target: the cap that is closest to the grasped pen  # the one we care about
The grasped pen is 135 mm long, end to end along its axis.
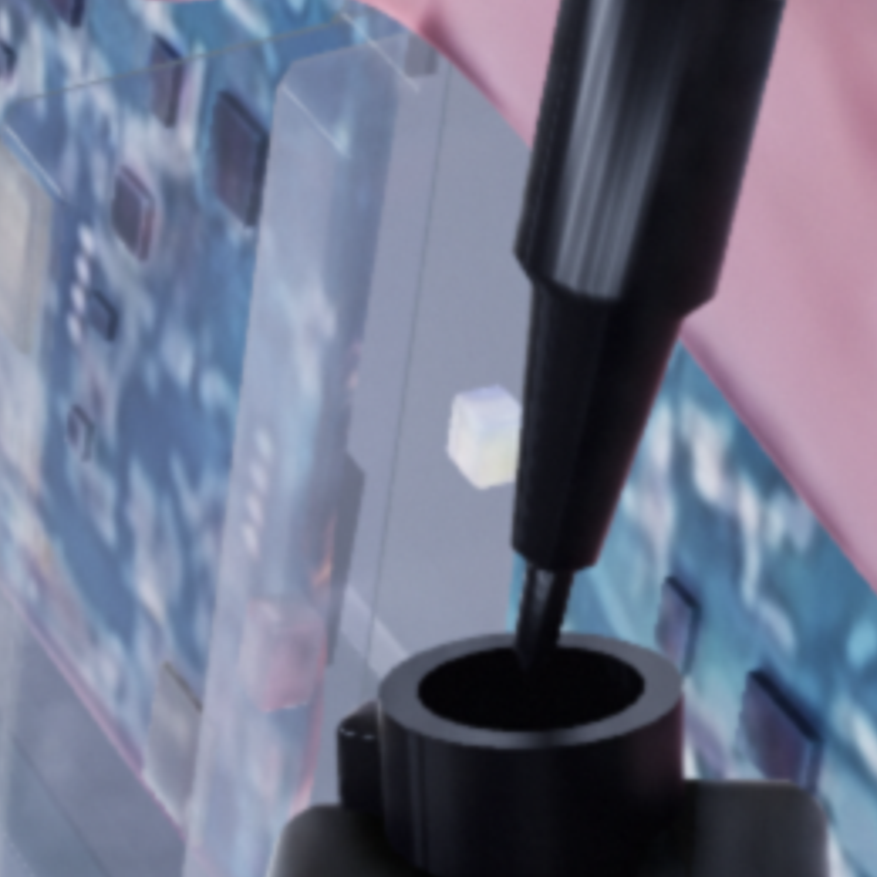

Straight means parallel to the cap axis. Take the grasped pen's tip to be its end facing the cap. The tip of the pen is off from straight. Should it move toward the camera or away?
away
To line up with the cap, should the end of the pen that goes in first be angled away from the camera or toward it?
away
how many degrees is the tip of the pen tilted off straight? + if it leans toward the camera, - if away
+5°
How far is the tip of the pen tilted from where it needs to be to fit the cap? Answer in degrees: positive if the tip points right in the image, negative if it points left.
-13°
